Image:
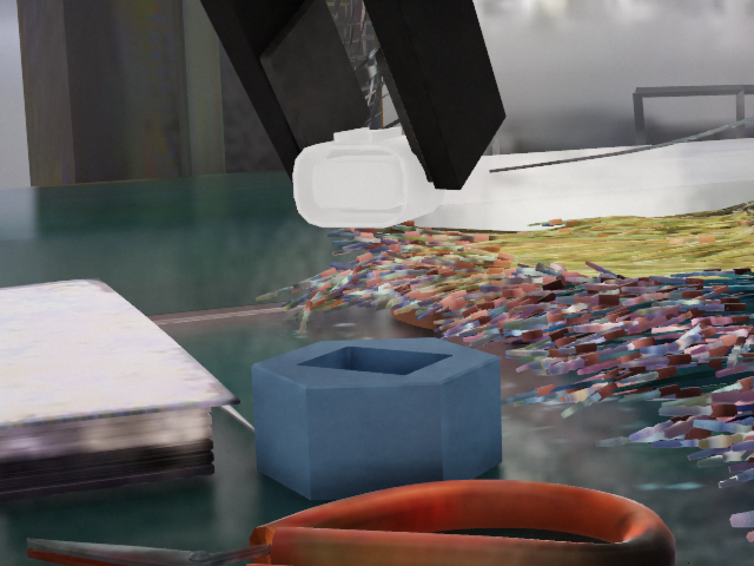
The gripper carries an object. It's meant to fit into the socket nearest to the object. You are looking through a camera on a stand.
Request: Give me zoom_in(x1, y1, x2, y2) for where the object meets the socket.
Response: zoom_in(160, 110, 510, 460)
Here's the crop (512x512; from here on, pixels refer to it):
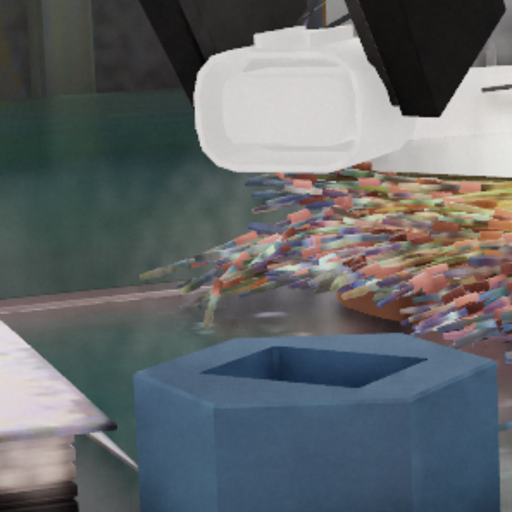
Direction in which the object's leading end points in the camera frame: [0.05, 0.98, 0.17]
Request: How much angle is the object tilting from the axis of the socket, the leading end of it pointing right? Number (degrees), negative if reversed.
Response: 1
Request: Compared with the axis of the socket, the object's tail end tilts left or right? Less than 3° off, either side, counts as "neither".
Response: neither
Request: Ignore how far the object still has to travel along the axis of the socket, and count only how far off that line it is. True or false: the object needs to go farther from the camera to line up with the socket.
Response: False
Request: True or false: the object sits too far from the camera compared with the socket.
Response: True
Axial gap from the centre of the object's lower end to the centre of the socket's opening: 33.0 mm
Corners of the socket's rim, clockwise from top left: (197, 373), (274, 345), (430, 358), (358, 388)
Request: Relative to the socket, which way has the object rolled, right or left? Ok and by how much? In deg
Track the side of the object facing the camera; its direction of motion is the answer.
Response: 7° right
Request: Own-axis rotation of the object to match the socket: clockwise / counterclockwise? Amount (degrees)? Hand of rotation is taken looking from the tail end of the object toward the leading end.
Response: 7° clockwise
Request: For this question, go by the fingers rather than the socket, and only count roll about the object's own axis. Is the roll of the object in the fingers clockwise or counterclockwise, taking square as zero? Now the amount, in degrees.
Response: 8° counterclockwise
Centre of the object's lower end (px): (310, 163)
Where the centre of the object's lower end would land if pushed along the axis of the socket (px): (318, 362)
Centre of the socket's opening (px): (314, 365)
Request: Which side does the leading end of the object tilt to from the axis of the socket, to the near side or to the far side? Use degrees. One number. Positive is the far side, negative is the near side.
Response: 1
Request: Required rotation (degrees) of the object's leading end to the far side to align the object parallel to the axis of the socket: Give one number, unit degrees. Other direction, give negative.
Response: -1
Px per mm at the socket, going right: 6.1
